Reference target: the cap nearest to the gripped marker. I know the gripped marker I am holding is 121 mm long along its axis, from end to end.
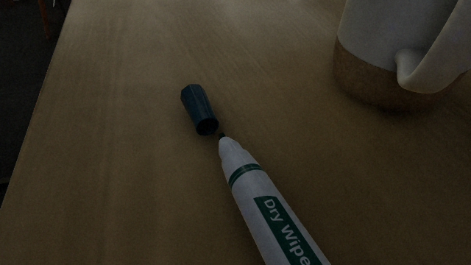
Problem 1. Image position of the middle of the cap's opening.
[207, 126]
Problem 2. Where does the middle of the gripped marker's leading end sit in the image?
[220, 135]
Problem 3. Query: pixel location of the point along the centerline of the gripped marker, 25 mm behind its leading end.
[236, 162]
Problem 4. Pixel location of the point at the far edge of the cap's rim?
[210, 133]
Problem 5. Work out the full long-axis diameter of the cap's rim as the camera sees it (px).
22
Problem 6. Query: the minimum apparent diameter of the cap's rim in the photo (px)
15
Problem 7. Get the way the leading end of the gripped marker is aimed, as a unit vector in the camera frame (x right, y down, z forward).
[-0.36, -0.54, 0.76]
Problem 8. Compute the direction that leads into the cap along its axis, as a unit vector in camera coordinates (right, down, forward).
[-0.37, -0.66, 0.65]
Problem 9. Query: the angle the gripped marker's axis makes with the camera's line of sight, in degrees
39
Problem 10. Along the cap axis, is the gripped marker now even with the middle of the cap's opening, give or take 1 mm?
No
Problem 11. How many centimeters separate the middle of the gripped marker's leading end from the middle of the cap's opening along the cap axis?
1.04 cm
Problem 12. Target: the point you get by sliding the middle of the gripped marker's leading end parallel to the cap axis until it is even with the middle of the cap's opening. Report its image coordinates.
[214, 123]
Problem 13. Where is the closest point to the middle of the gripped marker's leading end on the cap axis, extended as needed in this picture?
[213, 138]
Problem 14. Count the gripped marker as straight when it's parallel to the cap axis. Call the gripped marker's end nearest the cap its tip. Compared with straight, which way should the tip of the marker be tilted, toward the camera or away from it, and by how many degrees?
Toward the camera, 9°
